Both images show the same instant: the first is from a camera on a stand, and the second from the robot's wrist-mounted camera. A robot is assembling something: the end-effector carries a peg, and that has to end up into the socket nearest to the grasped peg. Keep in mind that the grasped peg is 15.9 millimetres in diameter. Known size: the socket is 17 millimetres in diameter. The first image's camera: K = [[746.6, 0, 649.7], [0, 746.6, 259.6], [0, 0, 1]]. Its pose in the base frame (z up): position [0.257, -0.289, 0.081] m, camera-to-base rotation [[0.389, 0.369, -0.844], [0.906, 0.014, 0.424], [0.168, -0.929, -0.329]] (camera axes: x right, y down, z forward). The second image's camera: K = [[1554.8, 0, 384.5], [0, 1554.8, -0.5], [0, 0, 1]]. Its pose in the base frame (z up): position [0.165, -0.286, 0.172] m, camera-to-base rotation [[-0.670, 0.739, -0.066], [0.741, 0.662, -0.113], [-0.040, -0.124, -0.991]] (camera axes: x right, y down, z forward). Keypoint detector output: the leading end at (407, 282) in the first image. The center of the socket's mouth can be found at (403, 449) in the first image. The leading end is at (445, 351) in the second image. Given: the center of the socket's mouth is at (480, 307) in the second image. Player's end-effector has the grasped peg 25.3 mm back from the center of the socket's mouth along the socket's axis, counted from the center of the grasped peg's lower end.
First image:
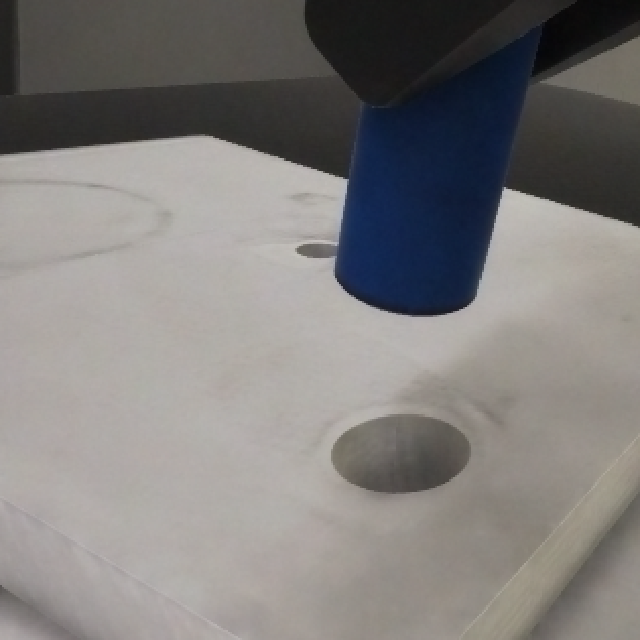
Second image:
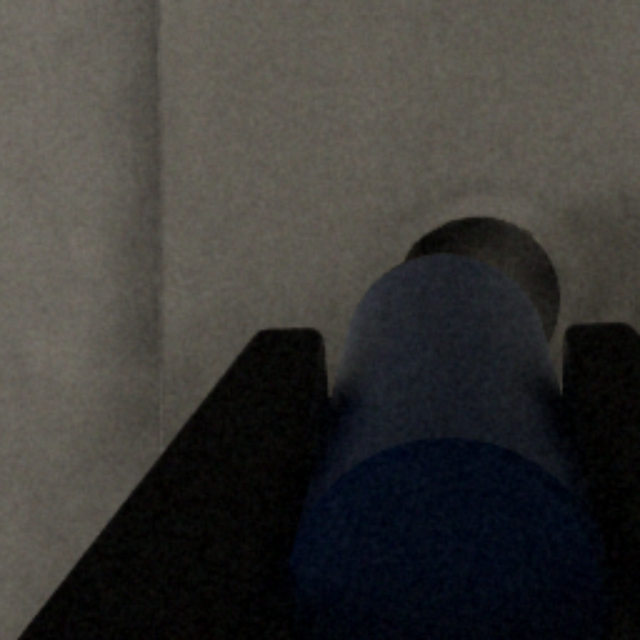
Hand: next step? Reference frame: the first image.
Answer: Swing the peg's rear end 6.6° left and 5.3° to the far side, pivoting on its leading end. Shift the peg 1 mm right and 4 mm to the far side. Then push it straight in.
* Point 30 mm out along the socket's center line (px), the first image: (418, 234)
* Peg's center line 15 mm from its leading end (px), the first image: (432, 161)
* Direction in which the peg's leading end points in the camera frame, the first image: [-0.30, 0.88, 0.37]
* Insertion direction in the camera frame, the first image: [-0.17, 0.93, 0.33]
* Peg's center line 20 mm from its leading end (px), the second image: (446, 425)
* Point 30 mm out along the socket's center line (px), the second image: (488, 336)
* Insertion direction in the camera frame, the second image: [0.04, 0.12, 0.99]
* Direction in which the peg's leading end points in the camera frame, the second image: [0.04, -0.02, 1.00]
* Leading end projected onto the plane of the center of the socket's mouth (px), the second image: (446, 325)
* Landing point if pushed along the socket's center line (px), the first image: (395, 466)
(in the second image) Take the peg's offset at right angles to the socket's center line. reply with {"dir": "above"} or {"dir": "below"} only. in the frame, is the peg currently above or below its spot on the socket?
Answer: {"dir": "below"}
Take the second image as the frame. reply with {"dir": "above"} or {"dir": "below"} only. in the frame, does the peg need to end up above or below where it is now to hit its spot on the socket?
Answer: {"dir": "above"}
